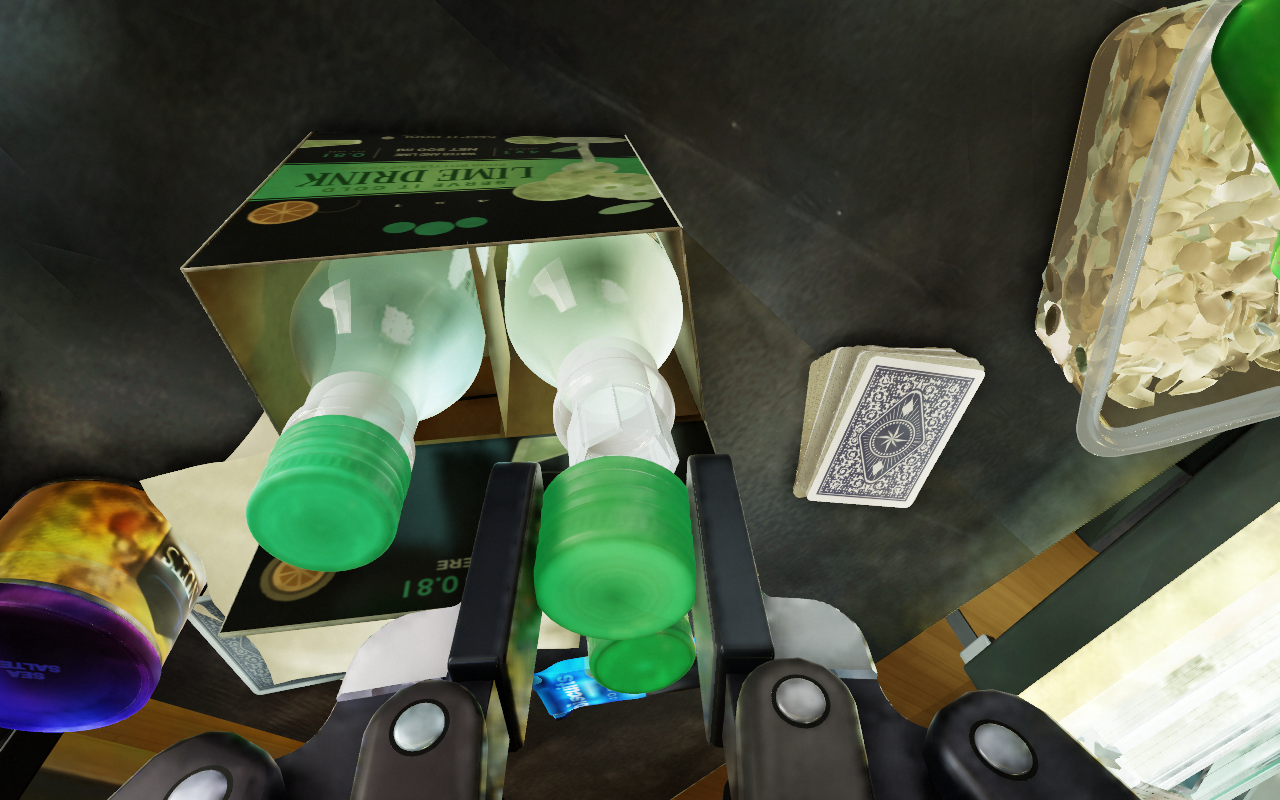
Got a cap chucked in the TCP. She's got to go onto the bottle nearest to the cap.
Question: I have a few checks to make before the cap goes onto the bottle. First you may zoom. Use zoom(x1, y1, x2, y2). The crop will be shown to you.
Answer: zoom(440, 410, 720, 690)
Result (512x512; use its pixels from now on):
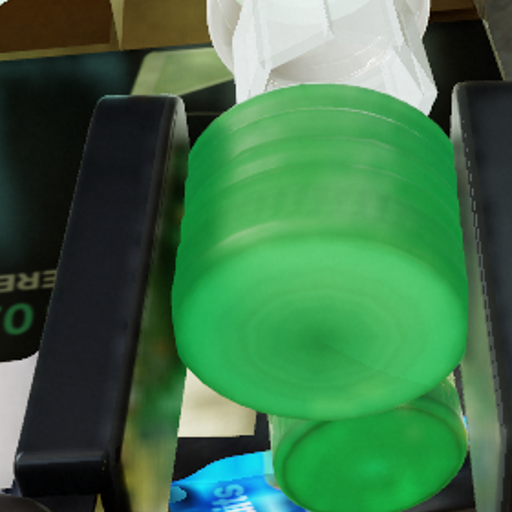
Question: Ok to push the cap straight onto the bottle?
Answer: No. Tilt the cap's tail end 7° right, pivoting on its leading end. Move the cap 2 mm right and 2 mm away from the camera. Then slide it straight on.
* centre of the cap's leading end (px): (323,175)
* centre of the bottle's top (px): (337,108)
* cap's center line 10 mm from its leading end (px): (323,259)
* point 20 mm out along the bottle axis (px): (365,252)
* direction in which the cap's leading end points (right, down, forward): [-0.02, -0.59, 0.81]
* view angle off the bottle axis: 40°
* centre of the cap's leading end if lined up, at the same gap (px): (353,189)
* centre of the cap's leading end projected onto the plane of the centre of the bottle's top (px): (310,94)
